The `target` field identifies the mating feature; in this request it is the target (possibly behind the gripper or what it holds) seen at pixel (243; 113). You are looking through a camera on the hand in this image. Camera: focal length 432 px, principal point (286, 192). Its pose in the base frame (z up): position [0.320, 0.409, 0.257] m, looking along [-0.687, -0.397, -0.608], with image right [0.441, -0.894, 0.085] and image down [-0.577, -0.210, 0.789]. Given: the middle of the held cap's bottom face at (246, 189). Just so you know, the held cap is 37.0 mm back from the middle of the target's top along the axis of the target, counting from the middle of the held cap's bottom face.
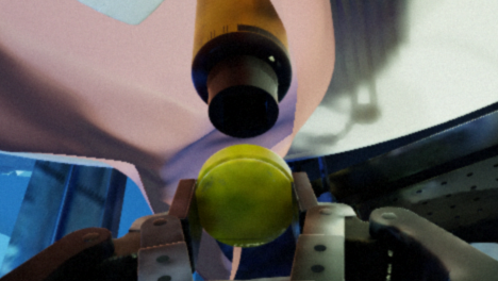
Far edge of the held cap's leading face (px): (247, 229)
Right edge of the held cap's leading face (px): (294, 187)
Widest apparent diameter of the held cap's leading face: 98 px
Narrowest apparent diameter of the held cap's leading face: 85 px
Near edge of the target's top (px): (242, 84)
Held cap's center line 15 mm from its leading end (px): (245, 208)
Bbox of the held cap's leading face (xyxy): [196, 144, 294, 229]
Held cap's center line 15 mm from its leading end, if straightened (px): (247, 219)
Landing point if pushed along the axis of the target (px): (243, 126)
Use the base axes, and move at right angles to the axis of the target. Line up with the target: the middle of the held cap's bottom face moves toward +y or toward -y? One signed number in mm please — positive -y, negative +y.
-3.1
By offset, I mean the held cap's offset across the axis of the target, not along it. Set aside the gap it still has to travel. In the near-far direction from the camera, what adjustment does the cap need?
Move it nearer the camera.
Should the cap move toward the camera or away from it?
toward
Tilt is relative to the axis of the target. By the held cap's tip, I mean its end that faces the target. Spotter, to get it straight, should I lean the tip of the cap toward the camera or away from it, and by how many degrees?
Toward the camera, 23°
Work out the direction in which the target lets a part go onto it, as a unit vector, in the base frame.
[0.00, 0.00, -1.00]
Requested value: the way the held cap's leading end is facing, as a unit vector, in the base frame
[-0.35, -0.17, -0.92]
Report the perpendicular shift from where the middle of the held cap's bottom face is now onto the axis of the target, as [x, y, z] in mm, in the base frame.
[7.7, 3.1, 0.0]
